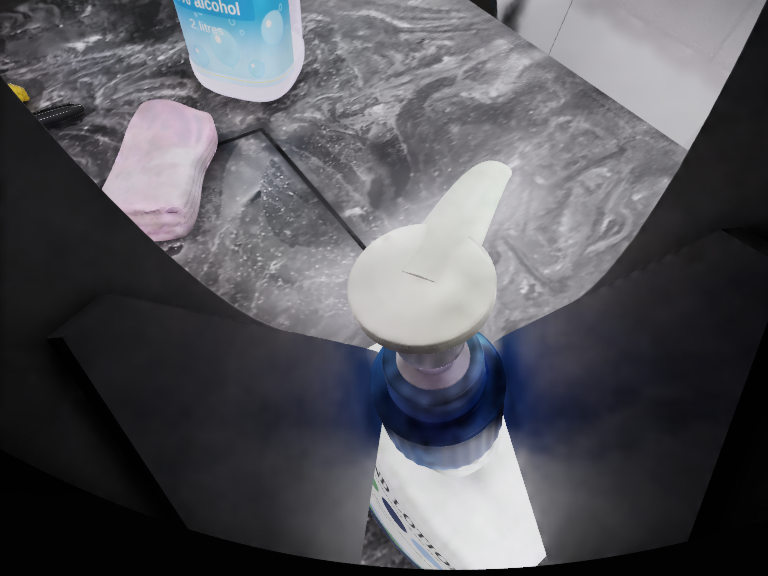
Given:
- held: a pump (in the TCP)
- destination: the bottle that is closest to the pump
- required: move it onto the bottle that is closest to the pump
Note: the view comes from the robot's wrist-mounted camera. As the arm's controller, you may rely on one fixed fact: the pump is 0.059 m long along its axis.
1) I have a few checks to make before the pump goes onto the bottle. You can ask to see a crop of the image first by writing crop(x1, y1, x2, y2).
crop(280, 90, 740, 550)
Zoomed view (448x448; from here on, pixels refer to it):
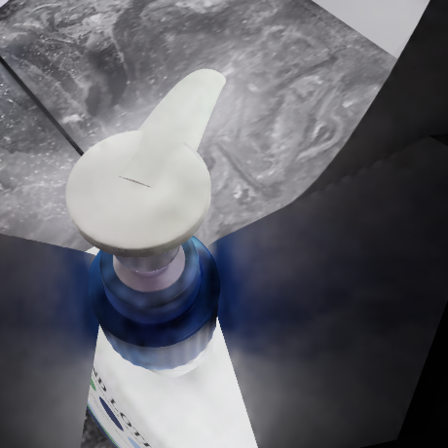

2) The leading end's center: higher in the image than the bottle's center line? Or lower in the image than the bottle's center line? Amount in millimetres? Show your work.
Leading end at (158, 311), bottle at (175, 327)
Gap along the axis ≈ 28.0 mm
Pushed straight on, it lands at (139, 336)
Its miss has a component of 9.8 px toward the bottom of the picture
Scale that way ≈ 3.17 px/mm
Offset = 9.8 / 3.17 = 3.1 mm
Answer: lower, 3.1 mm

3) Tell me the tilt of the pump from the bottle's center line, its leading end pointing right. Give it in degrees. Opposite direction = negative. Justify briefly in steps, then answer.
Leading end at (158, 311)
50 mm back along its center line: (140, 207)
If it were straight, that would be at (221, 223)
The difference has a component of 76.0 px left
At about 5.86 px/mm, that's 76.0 / 5.86 = 13.0 mm
Its back end leans asin(13.0 / 50) = 15° that way, so its leading end points right
Answer: 15

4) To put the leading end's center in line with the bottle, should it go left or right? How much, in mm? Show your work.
Leading end at (158, 311), bottle at (175, 327)
Gap along the axis ≈ 28.0 mm
Pushed straight on, it lands at (139, 336)
Its miss has a component of 36.8 px left
Scale that way ≈ 3.04 px/mm
Offset = 36.8 / 3.04 = 12.1 mm
Answer: right, 12.1 mm

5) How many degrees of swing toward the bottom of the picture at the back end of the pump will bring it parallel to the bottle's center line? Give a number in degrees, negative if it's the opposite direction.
4

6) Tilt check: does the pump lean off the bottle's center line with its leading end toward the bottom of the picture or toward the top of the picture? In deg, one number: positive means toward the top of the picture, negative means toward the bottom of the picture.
-4
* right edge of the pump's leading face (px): (216, 307)
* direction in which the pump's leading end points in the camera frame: [0.17, 0.58, 0.80]
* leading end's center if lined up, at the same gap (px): (201, 301)
